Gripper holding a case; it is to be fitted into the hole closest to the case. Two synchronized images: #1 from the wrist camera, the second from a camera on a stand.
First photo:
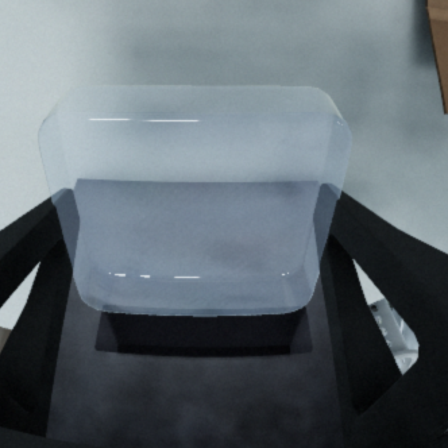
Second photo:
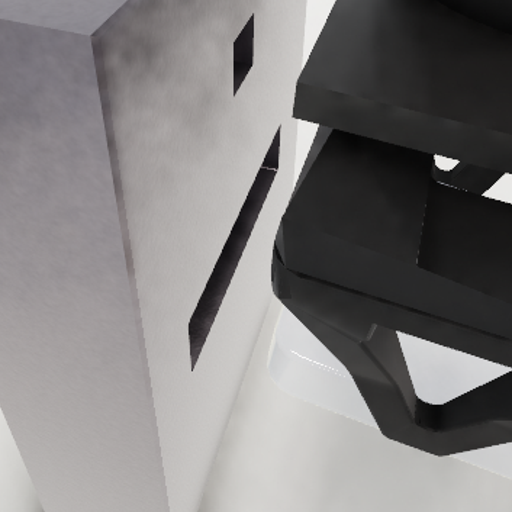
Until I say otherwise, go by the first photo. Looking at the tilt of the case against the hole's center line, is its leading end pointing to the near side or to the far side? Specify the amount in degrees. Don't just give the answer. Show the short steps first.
Leading end at (195,297)
50 mm back along its center line: (194,177)
If it were straight, that would be at (193,191)
The difference has a component of 14.8 px to the far side
At about 2.78 px/mm, that's 14.8 / 2.78 = 5.3 mm
Its tail end leans asin(5.3 / 50) = 6° that way, so its leading end points to the near side
Answer: near side, 6°
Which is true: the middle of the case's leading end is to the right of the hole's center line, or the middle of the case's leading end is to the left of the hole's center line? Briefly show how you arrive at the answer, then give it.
Leading end at (195,297), hole at (204,332)
Gap along the axis ≈ 16.2 mm
Pushed straight in, it lands at (196,319)
Its miss has a component of 7.7 px left
Scale that way ≈ 2.83 px/mm
Offset = 7.7 / 2.83 = 2.7 mm
Answer: left
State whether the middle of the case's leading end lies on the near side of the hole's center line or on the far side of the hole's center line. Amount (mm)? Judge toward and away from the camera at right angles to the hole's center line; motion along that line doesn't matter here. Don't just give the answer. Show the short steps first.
The first photo: leading end at (195,297), hole at (204,332)
The second photo: leading end at (301,251), hole at (242,230)
Let g be the gap along the axis, d the offset away from the first photo's camera, and s the offset to the right in the first photo
s ≈ -2.7 mm
In the first photo it looks 12.0 mm out along the axis: 0.43 g + 0.9 d + 0.02 s = 12.0
In the second photo it looks 17.1 mm out along the axis: 0.98 g + 0.16 d - 0.13 s = 17.1
Solving: g = 16.2 mm, d = 5.7 mm
Answer: far side, 5.7 mm
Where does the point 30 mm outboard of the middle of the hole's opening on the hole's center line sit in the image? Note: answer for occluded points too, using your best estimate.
(204,290)
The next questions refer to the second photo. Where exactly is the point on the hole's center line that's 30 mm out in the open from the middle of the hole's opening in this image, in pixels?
(350,258)
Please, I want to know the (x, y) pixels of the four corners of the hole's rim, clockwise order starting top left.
(281,121), (278,168), (191,374), (187,324)
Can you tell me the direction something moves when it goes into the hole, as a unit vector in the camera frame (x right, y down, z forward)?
[-0.95, -0.19, 0.24]
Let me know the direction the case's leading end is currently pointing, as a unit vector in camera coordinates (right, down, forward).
[-0.94, -0.28, 0.18]
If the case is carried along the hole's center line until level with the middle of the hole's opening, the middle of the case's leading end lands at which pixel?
(245,236)
